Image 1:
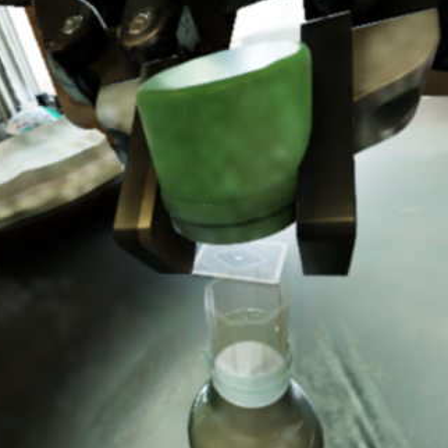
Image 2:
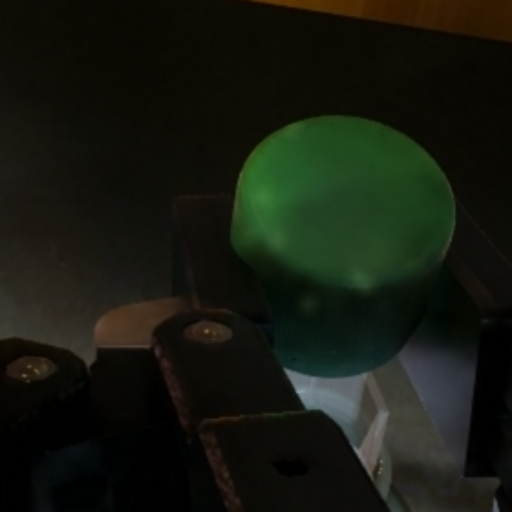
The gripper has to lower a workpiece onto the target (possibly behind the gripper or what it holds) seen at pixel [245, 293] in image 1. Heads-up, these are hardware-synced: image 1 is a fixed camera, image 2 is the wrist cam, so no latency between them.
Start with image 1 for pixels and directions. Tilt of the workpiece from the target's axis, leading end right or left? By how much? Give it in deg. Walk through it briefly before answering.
Leading end at (237, 205)
20 mm back along its center line: (219, 86)
If it were straight, that would be at (229, 84)
The difference has a component of 9.8 px left
At about 6.94 px/mm, that's 9.8 / 6.94 = 1.4 mm
Its top leans asin(1.4 / 20) = 4° that way, so its leading end points right
=> Right, 4°
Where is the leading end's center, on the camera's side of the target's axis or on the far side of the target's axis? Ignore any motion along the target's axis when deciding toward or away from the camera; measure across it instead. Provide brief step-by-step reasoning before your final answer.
Image 1: leading end at (237, 205), target at (245, 293)
Image 2: leading end at (320, 294), target at (315, 404)
Let g be the gap along the axis, d the offset away from image 1's camera, and s the offset to the right in image 1
s ≈ -0.4 mm
In image 1 it looks 16.2 mm out along the axis: 0.72 g + 0.7 d = 16.2
In image 2 it looks 14.3 mm out along the axis: 0.43 g - 0.81 d - 0.41 s = 14.3
Solving: g = 26.0 mm, d = -3.6 mm
=> Camera's side
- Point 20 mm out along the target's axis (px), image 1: (241, 222)
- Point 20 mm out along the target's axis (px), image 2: (324, 340)
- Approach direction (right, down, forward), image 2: [0.14, 0.58, 0.80]
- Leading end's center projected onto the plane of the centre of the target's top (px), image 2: (309, 382)
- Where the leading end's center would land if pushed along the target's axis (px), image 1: (244, 304)
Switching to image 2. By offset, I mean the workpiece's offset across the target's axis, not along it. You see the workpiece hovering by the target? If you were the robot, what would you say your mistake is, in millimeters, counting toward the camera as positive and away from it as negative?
-3.4 mm
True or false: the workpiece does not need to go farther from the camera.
True
